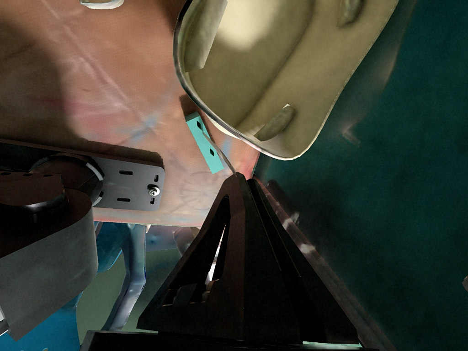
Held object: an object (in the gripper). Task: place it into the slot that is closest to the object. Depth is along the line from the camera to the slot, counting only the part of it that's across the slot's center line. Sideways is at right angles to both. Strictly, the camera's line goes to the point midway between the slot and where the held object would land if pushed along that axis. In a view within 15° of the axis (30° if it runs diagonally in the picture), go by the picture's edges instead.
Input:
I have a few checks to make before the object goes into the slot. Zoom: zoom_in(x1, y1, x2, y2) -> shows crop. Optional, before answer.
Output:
zoom_in(130, 80, 230, 180)
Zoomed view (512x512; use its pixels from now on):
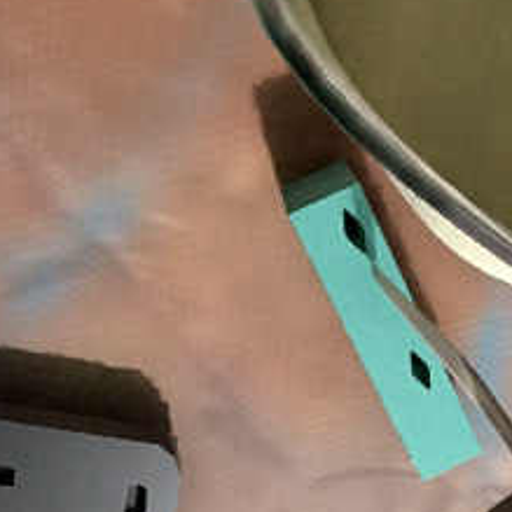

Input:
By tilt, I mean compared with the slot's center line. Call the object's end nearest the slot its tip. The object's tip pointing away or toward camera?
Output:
away

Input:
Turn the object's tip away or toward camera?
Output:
toward

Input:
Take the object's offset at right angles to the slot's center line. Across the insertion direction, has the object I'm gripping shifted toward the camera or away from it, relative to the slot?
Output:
It has shifted away from the camera.
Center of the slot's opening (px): [354, 232]
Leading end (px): [376, 274]
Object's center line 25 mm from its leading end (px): [393, 296]
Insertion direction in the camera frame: [-0.27, -0.44, 0.86]
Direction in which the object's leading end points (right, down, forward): [-0.28, -0.37, 0.89]

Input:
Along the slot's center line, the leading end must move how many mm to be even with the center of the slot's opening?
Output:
Unclear from nearly end-on: about 0 to 10 mm. A side view would help.
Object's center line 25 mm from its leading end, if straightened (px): [393, 305]
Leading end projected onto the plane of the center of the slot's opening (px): [374, 269]
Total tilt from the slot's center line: 4 degrees
